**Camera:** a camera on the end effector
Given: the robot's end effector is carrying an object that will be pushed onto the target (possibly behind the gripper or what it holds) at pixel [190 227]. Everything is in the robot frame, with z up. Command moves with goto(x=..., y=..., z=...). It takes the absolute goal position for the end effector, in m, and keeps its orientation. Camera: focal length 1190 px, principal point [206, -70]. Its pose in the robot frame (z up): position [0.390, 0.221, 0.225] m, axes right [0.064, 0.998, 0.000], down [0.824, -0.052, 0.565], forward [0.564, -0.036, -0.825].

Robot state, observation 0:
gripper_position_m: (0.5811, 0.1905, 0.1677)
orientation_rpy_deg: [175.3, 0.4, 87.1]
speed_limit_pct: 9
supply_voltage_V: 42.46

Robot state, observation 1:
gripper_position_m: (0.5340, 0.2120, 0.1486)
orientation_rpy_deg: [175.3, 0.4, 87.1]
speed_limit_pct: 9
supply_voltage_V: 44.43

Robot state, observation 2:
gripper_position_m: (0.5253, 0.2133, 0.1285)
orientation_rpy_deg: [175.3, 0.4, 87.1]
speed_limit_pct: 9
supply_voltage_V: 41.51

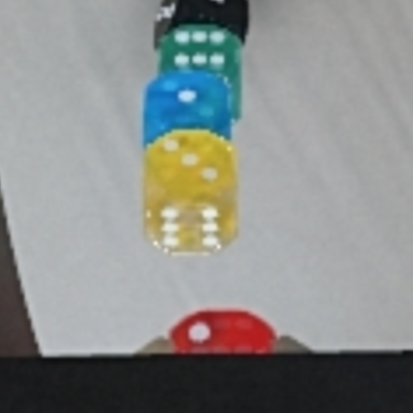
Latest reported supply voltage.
41.51 V
